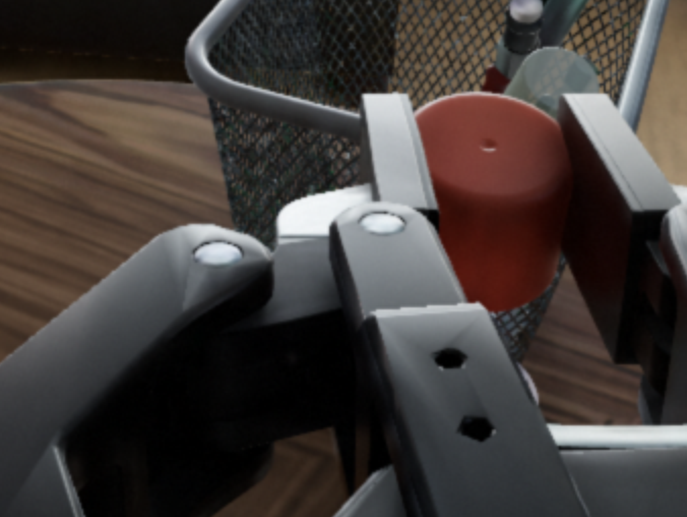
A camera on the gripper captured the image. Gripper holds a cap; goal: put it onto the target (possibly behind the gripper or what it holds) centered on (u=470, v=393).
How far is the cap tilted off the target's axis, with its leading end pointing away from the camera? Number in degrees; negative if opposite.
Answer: 0.7
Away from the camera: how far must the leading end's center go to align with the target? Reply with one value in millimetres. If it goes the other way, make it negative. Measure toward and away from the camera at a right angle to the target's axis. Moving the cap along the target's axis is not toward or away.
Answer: 0
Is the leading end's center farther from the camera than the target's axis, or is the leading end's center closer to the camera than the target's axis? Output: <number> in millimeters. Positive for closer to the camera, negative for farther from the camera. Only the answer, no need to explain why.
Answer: 0
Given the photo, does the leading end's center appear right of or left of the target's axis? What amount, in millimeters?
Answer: 4 mm left
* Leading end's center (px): (471, 248)
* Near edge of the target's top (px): (460, 450)
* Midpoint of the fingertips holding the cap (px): (479, 154)
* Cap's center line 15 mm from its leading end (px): (482, 177)
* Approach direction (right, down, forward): [-0.01, 0.79, 0.61]
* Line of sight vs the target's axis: 38.0 degrees
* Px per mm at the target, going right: 5.9
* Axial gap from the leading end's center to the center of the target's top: 34 mm
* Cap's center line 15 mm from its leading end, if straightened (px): (484, 177)
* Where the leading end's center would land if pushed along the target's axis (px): (446, 386)
